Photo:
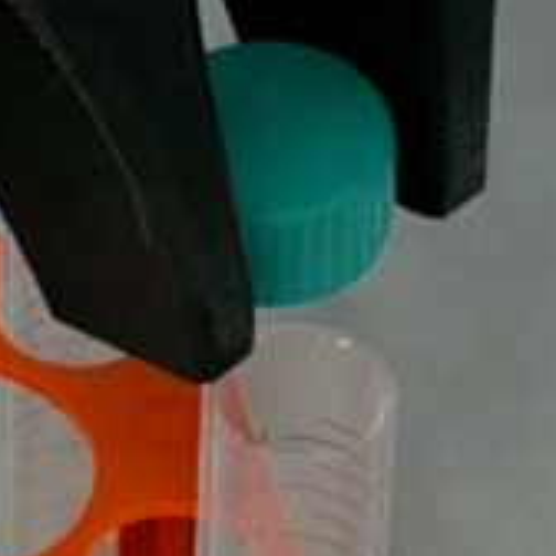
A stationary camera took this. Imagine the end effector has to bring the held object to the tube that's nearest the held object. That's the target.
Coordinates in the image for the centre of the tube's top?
(299, 393)
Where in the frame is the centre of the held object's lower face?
(264, 216)
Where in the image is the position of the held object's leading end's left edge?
(134, 211)
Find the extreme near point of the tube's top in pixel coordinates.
(296, 464)
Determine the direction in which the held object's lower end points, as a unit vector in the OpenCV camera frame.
[-0.03, 0.66, 0.76]
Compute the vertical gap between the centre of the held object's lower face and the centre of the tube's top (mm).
21.0
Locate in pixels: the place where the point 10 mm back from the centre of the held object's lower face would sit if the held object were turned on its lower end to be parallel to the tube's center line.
(267, 129)
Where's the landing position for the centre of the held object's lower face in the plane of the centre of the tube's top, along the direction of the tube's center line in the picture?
(256, 393)
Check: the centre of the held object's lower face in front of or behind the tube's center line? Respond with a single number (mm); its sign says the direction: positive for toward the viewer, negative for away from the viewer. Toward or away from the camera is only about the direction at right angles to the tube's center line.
0.2
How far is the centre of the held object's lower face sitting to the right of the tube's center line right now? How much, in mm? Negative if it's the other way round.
-3.7
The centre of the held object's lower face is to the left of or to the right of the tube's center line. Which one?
Left
